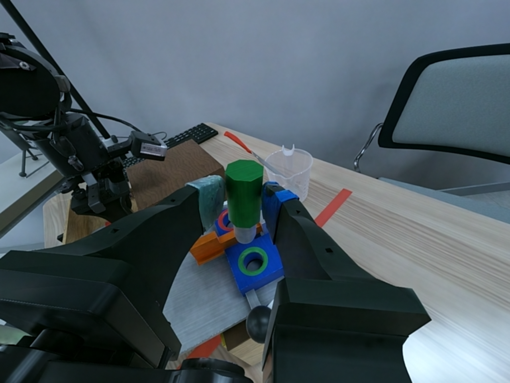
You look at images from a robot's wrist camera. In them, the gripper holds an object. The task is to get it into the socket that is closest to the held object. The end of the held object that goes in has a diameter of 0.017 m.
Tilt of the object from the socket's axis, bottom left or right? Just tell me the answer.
Left
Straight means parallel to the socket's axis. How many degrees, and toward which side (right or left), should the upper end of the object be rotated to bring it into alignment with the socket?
12° to the left
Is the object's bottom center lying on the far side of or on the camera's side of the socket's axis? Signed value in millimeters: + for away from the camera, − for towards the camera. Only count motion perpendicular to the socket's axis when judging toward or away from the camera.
4.0
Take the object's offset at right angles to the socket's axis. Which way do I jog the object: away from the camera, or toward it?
toward
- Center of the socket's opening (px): (252, 260)
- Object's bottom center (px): (245, 236)
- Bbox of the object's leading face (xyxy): [235, 228, 254, 244]
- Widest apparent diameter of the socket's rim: 22 px
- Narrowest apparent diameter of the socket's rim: 20 px
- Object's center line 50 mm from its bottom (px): (244, 187)
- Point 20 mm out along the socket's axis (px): (248, 248)
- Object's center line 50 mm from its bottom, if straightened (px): (228, 190)
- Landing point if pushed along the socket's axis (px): (252, 256)
